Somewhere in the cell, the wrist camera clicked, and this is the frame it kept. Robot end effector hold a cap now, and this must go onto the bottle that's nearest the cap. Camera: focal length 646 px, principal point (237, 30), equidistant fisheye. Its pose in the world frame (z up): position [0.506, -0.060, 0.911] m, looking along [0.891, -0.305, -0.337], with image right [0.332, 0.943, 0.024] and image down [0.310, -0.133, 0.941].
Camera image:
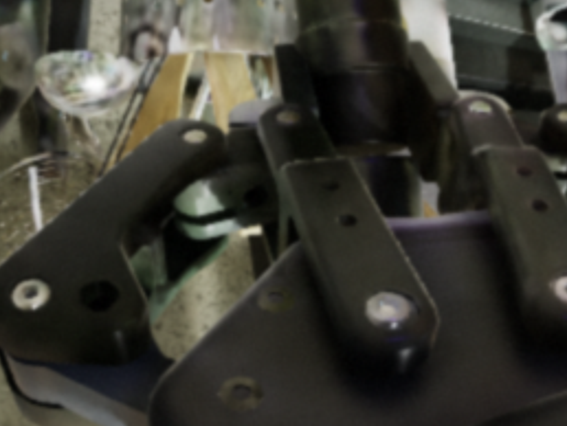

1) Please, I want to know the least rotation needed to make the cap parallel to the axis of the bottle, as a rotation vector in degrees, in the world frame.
[0, 0, 0]
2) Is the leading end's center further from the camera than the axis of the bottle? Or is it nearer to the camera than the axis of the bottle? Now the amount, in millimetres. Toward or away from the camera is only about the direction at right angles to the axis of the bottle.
Can't tell exactly from this view: somewhere between 5.0 mm nearer and 11.0 mm further. A closer look or another angle would help.
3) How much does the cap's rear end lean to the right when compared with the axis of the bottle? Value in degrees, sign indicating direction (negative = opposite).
-0.3
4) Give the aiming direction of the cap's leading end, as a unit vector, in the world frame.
[0.00, 0.01, -1.00]
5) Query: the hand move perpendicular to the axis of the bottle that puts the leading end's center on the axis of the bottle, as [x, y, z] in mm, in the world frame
[1.6, 0.0, 0.0]
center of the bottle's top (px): (359, 151)
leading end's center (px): (359, 163)
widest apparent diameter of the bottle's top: 98 px
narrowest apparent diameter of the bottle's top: 14 px
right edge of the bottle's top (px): (408, 147)
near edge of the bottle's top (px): (358, 143)
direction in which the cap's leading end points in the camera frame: [-0.02, -0.94, 0.33]
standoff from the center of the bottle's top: 3.3 mm
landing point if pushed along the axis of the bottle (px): (358, 150)
